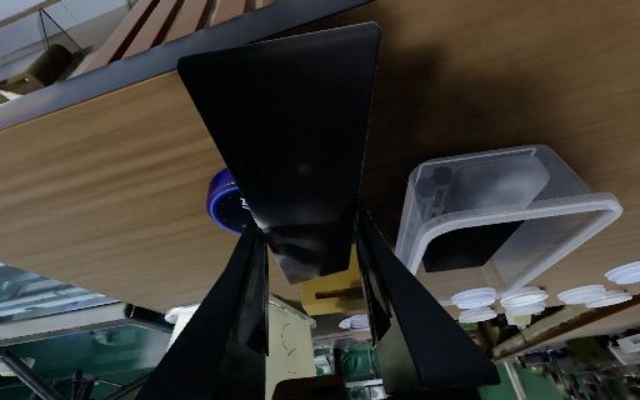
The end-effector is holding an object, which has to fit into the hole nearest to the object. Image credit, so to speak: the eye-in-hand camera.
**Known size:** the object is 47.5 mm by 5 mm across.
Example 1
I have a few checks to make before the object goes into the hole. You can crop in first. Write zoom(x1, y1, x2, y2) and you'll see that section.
zoom(140, 50, 430, 340)
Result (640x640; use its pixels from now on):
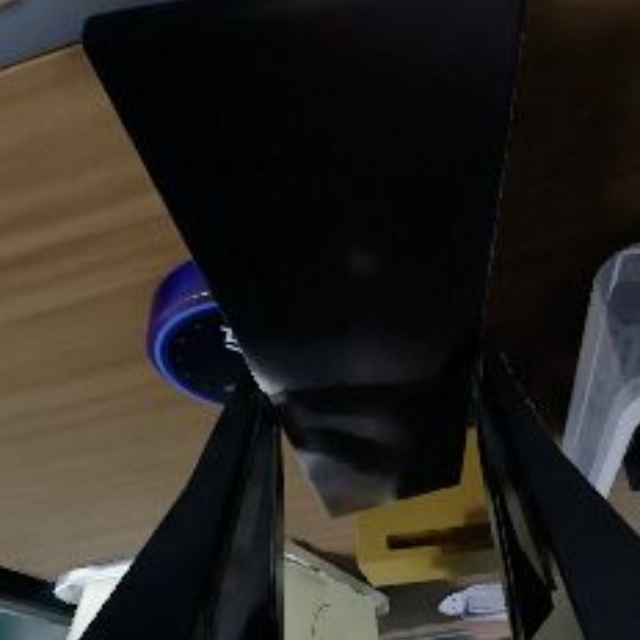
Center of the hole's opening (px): (450, 535)
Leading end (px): (394, 496)
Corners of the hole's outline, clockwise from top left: (386, 534), (514, 519), (517, 535), (387, 551)
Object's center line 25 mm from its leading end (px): (390, 473)
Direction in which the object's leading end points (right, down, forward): [0.04, 0.52, 0.85]
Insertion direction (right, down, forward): [0.14, 0.57, 0.81]
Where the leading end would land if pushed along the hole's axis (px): (404, 520)
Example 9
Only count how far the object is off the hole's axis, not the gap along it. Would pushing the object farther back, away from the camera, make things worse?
Yes
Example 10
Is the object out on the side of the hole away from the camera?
Yes
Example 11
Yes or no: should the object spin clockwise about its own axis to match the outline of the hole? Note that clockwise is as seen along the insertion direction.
Yes
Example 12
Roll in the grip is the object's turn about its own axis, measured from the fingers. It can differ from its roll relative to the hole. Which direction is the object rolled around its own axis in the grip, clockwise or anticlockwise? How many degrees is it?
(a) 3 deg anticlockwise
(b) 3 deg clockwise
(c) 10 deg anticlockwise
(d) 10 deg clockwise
c
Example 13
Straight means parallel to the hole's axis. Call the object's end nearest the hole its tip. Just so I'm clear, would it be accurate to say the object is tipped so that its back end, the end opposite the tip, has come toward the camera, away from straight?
Yes
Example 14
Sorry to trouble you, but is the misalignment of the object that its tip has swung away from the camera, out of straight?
Yes
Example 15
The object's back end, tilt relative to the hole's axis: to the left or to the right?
Right
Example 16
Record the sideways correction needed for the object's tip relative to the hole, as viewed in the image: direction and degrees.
Right, 4°
